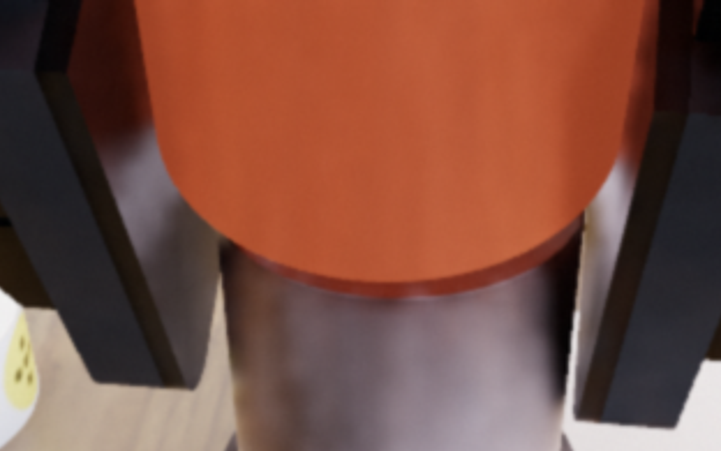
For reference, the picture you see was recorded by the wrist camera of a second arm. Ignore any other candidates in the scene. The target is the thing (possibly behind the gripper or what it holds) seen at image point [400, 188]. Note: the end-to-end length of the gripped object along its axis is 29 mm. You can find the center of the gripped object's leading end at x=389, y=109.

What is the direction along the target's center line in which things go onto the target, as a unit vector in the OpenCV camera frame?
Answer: [0.01, 0.70, 0.71]
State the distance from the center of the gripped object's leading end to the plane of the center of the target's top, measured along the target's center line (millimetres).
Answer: 7.9 mm
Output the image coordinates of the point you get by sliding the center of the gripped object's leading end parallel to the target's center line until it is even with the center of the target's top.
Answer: x=389, y=227
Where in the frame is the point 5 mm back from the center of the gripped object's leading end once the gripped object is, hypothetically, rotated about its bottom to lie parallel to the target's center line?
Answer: x=388, y=27
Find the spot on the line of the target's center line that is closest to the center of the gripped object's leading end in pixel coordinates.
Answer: x=400, y=73
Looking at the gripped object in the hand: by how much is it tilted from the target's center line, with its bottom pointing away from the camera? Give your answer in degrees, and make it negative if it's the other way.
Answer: 12.4
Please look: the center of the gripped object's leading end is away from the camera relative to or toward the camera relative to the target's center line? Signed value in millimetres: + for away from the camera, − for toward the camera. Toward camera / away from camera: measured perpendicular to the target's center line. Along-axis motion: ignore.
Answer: -4.4
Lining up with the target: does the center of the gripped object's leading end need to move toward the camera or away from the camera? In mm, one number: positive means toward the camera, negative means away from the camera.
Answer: -4.4
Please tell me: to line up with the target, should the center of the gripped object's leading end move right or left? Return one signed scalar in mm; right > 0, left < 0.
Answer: 0.7
